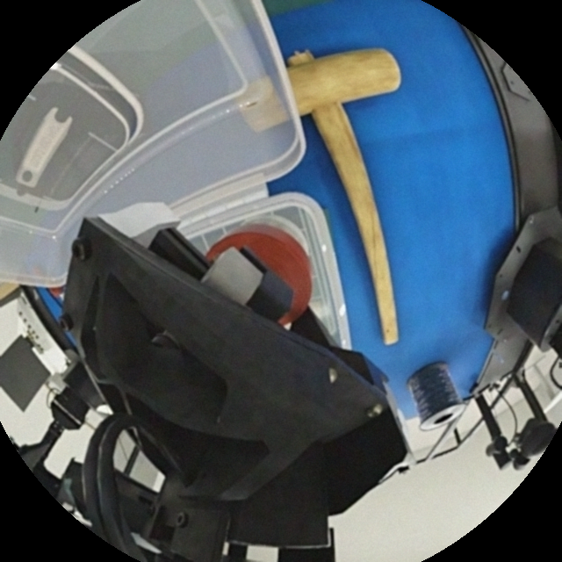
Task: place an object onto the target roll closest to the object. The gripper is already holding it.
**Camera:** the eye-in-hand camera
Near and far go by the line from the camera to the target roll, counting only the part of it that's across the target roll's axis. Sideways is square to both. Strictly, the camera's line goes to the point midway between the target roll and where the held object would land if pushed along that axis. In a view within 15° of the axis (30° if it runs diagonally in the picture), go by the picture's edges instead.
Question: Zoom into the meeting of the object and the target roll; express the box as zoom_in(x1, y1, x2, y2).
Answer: zoom_in(170, 150, 390, 370)
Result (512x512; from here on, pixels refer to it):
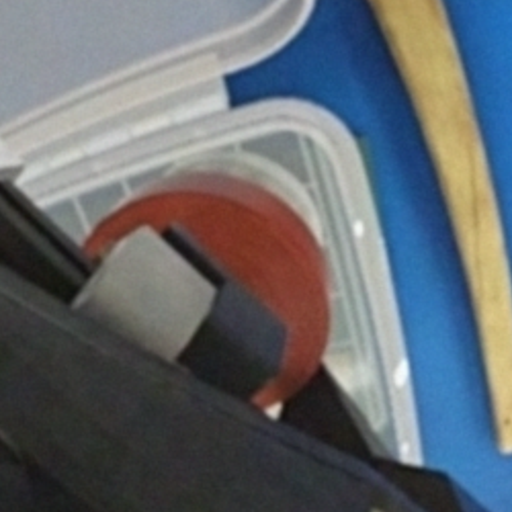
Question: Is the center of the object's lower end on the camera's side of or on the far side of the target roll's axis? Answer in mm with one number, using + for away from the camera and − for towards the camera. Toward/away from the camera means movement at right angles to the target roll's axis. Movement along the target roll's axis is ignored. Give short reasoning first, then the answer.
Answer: Leading end at (207, 288), target roll at (222, 257)
Gap along the axis ≈ 35.5 mm
Pushed straight on, it lands at (226, 243)
Its miss has a component of 15.1 px towards the camera
Scale that way ≈ 2.5 px/mm
Offset = 15.1 / 2.5 = 6.0 mm
Answer: -6.0
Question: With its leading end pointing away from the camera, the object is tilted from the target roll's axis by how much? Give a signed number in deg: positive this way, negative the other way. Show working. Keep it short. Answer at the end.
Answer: If it were straight, the object would be seen about 29° from end-on
It's seen about 33° from end-on
Its tail end leans 33 - 29 = 4° away from the camera, so its leading end points towards the camera
Answer: -4
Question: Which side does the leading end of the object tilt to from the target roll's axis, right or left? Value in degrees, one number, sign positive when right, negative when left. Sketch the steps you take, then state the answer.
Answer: Leading end at (207, 288)
10 mm back along its center line: (200, 305)
If it were straight, that would be at (201, 304)
The difference has a component of 0.3 px left
At about 3.56 px/mm, that's 0.3 / 3.56 = 0.1 mm
Its tail end leans asin(0.1 / 10) = 1° that way, so its leading end points right
Answer: 1
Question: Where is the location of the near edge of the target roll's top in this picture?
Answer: (259, 166)
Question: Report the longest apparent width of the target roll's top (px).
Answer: 199
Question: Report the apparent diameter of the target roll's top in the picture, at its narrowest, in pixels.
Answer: 179
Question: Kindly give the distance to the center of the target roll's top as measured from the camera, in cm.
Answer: 18.5 cm
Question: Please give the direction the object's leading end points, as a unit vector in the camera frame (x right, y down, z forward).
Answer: [0.13, -0.52, 0.84]
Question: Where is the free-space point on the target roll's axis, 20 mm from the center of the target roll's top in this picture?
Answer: (212, 282)
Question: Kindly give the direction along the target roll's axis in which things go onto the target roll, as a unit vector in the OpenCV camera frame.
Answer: [0.10, -0.48, 0.87]
